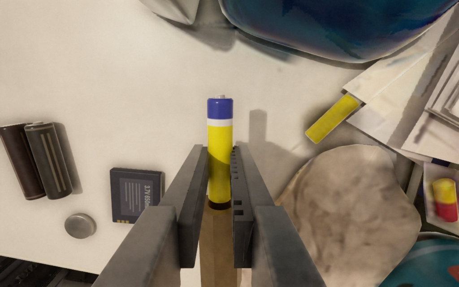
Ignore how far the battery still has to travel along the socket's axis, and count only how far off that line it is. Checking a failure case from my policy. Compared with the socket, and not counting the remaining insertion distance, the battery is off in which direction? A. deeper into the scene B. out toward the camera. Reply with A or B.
A

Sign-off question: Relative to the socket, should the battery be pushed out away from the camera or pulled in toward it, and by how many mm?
In toward the camera, 2.0 mm
